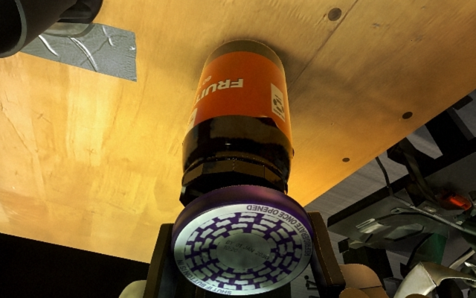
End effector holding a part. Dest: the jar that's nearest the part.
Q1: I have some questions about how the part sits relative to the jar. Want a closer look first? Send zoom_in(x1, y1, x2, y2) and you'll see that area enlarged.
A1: zoom_in(150, 60, 370, 280)
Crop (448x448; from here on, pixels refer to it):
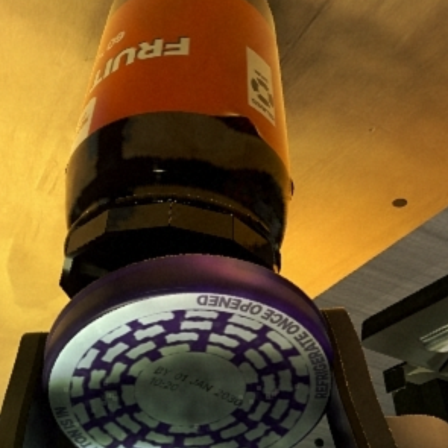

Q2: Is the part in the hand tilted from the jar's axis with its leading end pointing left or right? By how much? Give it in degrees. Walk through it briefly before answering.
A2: Leading end at [188, 364]
10 mm back along its center line: [190, 401]
If it were straight, that would be at [186, 408]
The difference has a component of 3.7 px right
At about 4.51 px/mm, that's 3.7 / 4.51 = 0.8 mm
Its rear end leans asin(0.8 / 10) = 5° that way, so its leading end points left
Answer: 5 degrees left

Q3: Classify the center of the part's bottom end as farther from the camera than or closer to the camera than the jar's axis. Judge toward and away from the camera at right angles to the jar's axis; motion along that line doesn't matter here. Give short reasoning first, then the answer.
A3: Leading end at [188, 364], jar at [169, 292]
Gap along the axis ≈ 22.2 mm
Pushed straight on, it lands at [192, 282]
Its miss has a component of 12.1 px closer to the camera
Scale that way ≈ 1.9 px/mm
Offset = 12.1 / 1.9 = 6.4 mm
Answer: closer

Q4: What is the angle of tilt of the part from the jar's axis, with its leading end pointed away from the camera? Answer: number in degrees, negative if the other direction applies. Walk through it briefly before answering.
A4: If it were straight, the part would be seen about 68° from end-on
It's seen about 50° from end-on
Its rear end leans 68 - 50 = 18° closer to the camera, so its leading end points farther from the camera
Answer: 18

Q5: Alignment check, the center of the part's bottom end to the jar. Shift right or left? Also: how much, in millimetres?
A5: 6.1 mm left

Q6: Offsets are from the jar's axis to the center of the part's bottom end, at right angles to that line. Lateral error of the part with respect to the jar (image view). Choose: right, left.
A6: Right
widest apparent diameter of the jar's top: 220 px
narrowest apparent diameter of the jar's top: 112 px
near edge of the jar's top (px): [172, 226]
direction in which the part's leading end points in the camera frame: [-0.03, -0.51, 0.86]
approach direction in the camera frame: [0.06, -0.75, 0.66]
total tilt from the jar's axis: 19 degrees
